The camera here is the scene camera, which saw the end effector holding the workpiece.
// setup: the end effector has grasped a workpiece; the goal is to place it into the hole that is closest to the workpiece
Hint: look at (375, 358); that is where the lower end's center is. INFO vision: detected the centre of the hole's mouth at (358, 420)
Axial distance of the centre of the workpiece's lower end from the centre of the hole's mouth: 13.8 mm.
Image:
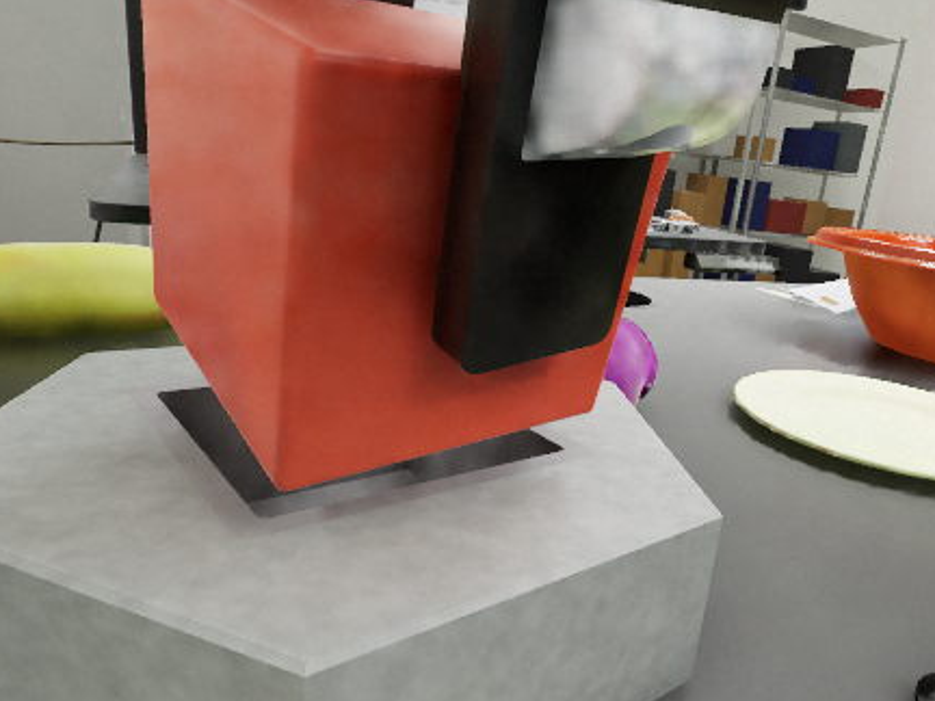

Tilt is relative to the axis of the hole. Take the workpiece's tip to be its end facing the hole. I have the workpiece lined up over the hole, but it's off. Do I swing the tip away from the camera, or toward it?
Toward the camera.
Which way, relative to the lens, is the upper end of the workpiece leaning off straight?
Toward the lens
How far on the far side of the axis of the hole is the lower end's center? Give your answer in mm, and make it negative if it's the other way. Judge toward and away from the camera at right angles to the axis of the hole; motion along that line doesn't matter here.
-10.4
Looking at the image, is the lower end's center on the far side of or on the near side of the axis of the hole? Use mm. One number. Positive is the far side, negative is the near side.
-10.4
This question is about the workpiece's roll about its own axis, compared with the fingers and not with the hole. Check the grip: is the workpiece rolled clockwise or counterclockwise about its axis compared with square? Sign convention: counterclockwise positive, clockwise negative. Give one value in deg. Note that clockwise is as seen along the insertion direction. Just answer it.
-0.3
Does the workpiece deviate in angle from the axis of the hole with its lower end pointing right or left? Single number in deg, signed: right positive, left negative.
-3.8
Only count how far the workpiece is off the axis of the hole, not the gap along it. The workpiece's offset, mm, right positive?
2.2 mm
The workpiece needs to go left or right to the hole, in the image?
Left
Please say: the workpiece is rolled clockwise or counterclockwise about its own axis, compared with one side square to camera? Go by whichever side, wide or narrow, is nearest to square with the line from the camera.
counterclockwise
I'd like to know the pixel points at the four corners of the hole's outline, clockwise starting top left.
(154, 392), (413, 365), (567, 449), (259, 520)
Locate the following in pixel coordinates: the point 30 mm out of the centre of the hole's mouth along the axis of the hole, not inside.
(365, 234)
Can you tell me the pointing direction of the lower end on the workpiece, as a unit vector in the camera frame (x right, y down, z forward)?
[-0.23, 0.85, 0.47]
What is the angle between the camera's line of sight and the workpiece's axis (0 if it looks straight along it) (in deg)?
60.2°
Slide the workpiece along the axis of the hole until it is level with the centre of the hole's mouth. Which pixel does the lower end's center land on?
(371, 446)
